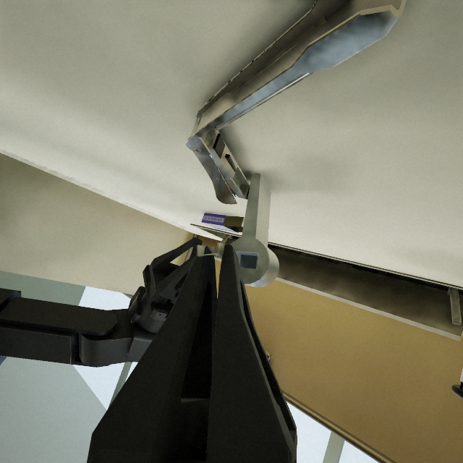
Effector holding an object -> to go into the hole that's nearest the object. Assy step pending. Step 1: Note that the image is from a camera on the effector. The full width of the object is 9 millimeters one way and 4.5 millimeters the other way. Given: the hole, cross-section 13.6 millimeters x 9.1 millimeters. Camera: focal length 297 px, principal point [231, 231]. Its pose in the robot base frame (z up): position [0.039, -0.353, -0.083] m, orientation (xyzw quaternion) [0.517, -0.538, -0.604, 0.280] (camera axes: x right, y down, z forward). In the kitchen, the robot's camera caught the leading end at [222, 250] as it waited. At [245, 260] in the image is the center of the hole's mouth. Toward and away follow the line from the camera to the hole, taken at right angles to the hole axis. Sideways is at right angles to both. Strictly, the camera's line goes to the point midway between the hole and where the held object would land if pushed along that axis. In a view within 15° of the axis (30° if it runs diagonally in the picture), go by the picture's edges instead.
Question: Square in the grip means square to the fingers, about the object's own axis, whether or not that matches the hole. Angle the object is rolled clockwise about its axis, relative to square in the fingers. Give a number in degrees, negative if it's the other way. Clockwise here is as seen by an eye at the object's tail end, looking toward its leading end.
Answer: -1
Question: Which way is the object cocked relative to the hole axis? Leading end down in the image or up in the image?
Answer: Up
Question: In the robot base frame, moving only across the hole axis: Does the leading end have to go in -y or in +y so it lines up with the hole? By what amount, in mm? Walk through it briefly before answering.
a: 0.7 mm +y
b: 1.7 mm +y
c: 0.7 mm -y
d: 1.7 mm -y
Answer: Move down in the image ≈ -0.8 mm, along [0.00, 0.12, 0.99]
Move away from the camera ≈ -1.6 mm, along [0.00, 0.99, -0.12]
y: -0.8 × 0.12 + -1.6 × 0.99 = -1.7 mm
Answer: d
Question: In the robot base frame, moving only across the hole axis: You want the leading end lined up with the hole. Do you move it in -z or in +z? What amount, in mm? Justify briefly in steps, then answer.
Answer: Move down in the image ≈ -0.8 mm, along [0.00, 0.12, 0.99]
Move away from the camera ≈ -1.6 mm, along [0.00, 0.99, -0.12]
z: -0.8 × 0.99 + -1.6 × -0.12 = -0.6 mm
Answer: -z, 0.6 mm
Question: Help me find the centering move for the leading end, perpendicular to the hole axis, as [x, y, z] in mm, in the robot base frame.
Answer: [0.0, -1.7, -0.6]
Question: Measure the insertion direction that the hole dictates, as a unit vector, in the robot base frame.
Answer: [-1.00, 0.00, 0.00]
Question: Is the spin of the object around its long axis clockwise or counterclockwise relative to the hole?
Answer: Counterclockwise
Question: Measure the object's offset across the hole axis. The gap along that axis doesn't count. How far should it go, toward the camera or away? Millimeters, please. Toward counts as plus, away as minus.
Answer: +1.6 mm
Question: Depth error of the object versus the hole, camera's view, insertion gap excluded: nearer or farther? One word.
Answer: farther
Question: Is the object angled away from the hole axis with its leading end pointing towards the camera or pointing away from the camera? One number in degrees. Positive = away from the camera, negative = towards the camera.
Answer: 10
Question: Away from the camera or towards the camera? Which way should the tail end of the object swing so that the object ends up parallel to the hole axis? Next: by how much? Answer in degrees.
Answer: Away, 10°
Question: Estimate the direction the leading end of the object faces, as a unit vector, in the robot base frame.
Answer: [-0.98, 0.16, -0.10]
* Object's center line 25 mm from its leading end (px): [207, 249]
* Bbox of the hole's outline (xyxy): [233, 251, 257, 269]
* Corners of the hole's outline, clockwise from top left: [235, 251], [257, 253], [256, 269], [233, 266]
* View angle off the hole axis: 17°
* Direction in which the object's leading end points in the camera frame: [0.20, 0.08, 0.98]
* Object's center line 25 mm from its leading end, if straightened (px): [201, 240]
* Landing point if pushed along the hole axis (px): [242, 260]
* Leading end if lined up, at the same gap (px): [225, 250]
